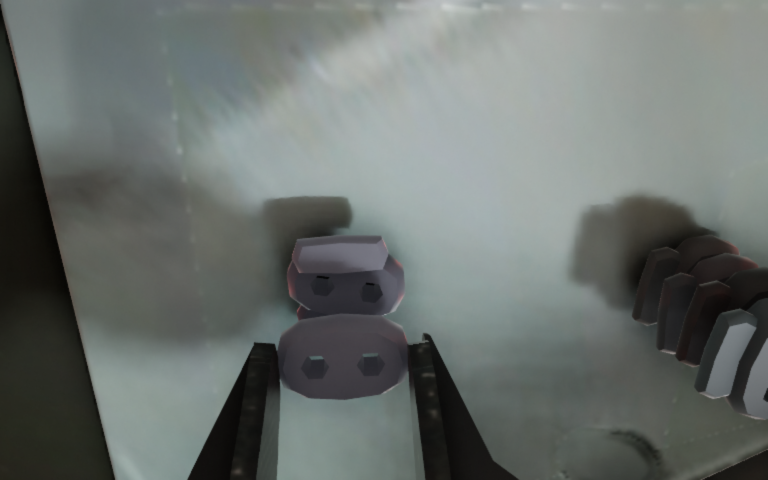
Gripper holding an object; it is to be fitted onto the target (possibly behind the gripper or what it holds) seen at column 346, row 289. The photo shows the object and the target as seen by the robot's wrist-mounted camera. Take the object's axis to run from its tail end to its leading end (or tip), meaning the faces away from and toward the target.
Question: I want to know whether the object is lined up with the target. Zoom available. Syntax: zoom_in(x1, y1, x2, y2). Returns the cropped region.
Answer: zoom_in(230, 200, 430, 400)
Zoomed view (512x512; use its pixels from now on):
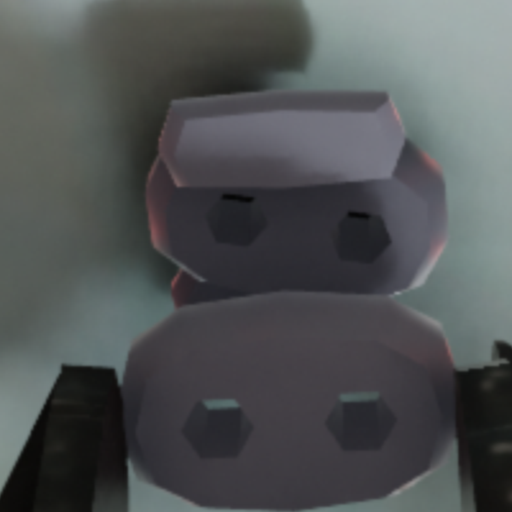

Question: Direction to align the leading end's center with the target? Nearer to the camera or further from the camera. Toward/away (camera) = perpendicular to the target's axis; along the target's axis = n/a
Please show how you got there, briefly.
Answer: Leading end at (291, 377), target at (299, 230)
Gap along the axis ≈ 10.9 mm
Pushed straight on, it lands at (291, 295)
Its miss has a component of 64.8 px further from the camera
Scale that way ≈ 12.15 px/mm
Offset = 64.8 / 12.15 = 5.3 mm
Answer: Nearer

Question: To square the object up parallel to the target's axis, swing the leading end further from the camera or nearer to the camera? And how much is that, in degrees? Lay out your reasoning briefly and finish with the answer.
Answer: Leading end at (291, 377)
10 mm back along its center line: (288, 446)
If it were straight, that would be at (289, 466)
The difference has a component of 19.8 px nearer to the camera
At about 13.57 px/mm, that's 19.8 / 13.57 = 1.5 mm
Its tail end leans asin(1.5 / 10) = 9° that way, so its leading end points further from the camera
Answer: 9 degrees nearer
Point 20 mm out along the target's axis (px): (298, 385)
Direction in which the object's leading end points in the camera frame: [-0.04, -0.26, 0.96]
